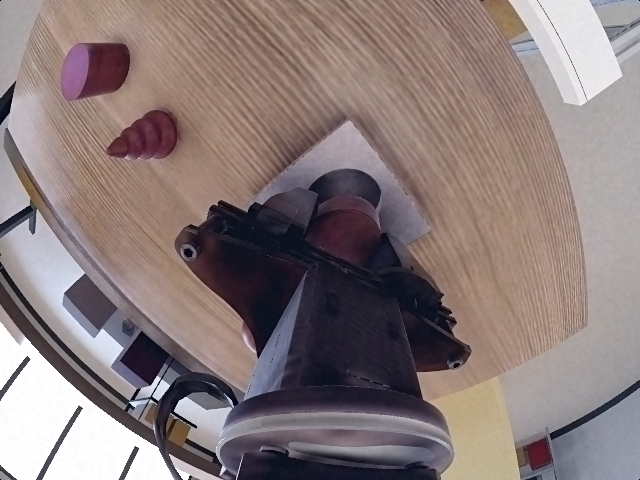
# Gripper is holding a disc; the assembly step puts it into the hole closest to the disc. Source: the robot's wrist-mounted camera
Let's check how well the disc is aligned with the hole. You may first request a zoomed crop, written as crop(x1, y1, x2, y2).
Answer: crop(260, 100, 460, 300)
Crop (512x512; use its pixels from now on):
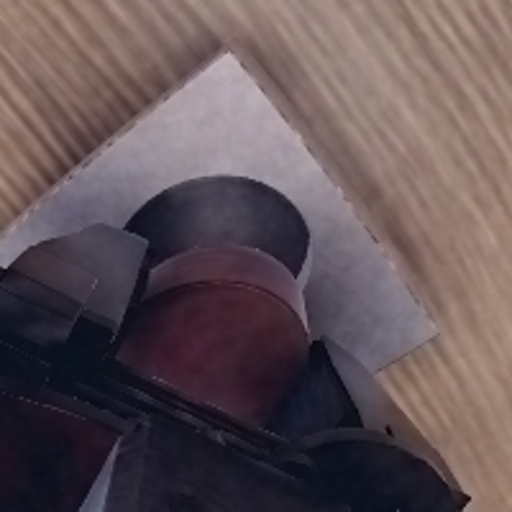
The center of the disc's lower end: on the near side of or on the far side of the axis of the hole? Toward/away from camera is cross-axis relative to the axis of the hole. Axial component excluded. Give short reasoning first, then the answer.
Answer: Leading end at (209, 326), hole at (207, 269)
Gap along the axis ≈ 1.7 mm
Pushed straight in, it lands at (209, 322)
Its miss has a component of 51.2 px to the far side
Scale that way ≈ 4.47 px/mm
Offset = 51.2 / 4.47 = 11.5 mm
Answer: Far side
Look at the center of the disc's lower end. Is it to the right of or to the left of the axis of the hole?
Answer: Right
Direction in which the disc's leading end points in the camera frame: [0.13, -0.51, 0.85]
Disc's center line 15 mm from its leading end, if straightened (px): (202, 363)
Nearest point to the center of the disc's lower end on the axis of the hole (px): (207, 273)
